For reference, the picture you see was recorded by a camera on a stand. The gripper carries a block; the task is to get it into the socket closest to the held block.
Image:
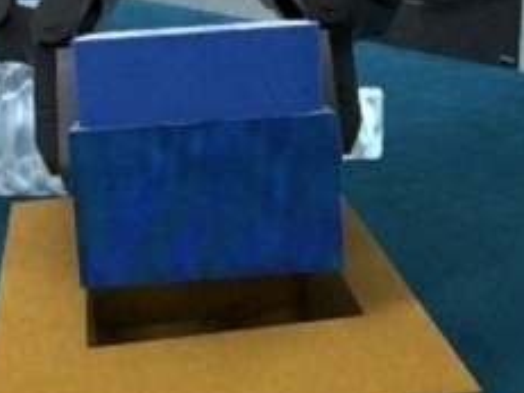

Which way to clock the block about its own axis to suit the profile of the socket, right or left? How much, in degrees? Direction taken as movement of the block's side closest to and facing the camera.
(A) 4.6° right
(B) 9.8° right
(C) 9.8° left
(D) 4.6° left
A
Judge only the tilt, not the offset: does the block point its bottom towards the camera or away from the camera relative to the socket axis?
Towards
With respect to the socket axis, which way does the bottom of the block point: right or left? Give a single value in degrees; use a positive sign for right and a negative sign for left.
0.2
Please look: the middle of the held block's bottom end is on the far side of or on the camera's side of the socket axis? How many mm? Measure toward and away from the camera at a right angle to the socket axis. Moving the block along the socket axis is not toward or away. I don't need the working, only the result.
1 mm to the far side
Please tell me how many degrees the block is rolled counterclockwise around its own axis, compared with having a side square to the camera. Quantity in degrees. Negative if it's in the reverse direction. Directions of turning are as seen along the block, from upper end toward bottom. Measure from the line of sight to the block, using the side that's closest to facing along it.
1.3
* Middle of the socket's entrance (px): (209, 268)
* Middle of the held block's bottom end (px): (207, 245)
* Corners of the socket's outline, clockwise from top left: (84, 230), (301, 207), (365, 315), (86, 348)
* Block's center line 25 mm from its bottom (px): (201, 153)
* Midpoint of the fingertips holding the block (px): (201, 172)
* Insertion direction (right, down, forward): [0.07, 0.94, 0.32]
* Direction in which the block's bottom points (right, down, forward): [0.07, 0.99, 0.14]
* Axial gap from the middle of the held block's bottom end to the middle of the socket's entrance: 6 mm
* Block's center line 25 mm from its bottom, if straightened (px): (201, 157)
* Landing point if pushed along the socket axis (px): (208, 266)
